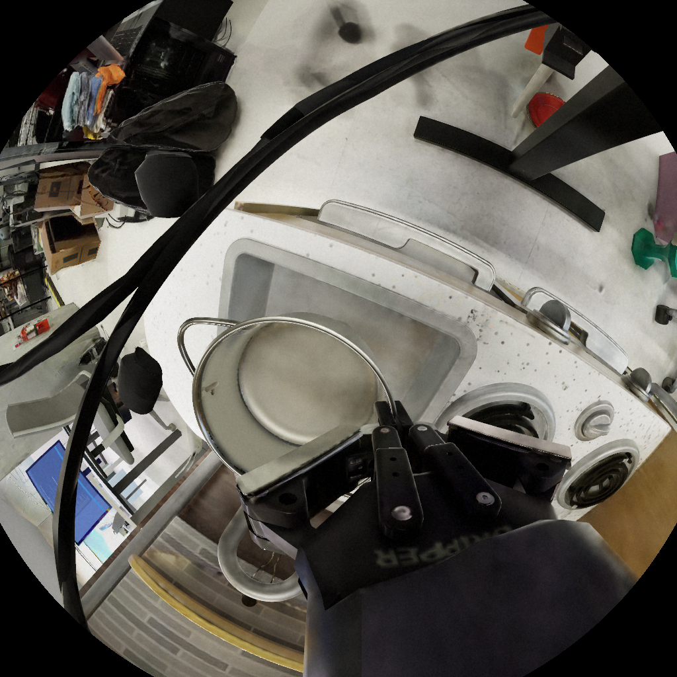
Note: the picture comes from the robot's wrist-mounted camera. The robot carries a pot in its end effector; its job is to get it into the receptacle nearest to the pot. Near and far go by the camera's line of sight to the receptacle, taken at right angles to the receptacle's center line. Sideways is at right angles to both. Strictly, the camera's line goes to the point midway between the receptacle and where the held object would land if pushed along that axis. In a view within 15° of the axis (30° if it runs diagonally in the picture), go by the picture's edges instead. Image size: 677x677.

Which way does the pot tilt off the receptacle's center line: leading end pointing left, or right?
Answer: Left
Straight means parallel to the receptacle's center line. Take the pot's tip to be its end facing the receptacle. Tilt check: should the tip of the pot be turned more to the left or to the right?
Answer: right
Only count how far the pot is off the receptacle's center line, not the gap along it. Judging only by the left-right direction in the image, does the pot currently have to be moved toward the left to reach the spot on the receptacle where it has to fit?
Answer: Yes
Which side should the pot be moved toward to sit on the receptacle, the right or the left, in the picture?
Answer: left
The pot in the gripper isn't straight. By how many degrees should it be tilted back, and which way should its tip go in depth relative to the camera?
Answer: 16°, tip toward the camera
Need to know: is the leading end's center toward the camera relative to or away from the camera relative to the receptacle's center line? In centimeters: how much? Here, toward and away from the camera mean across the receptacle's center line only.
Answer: Toward, 1.40 cm
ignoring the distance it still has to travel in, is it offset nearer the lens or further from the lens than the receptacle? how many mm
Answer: nearer the lens, 14.0 mm
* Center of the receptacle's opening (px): (317, 363)
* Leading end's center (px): (306, 384)
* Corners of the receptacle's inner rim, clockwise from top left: (236, 249), (465, 343), (390, 457), (223, 373)
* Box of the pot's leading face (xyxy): [246, 319, 373, 438]
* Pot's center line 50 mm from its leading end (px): (290, 416)
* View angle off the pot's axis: 27 deg
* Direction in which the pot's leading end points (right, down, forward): [0.10, -0.24, 0.96]
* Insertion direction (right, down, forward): [0.32, -0.39, 0.86]
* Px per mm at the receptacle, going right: 1.0
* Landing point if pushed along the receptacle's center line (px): (328, 357)
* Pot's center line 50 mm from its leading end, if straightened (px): (275, 424)
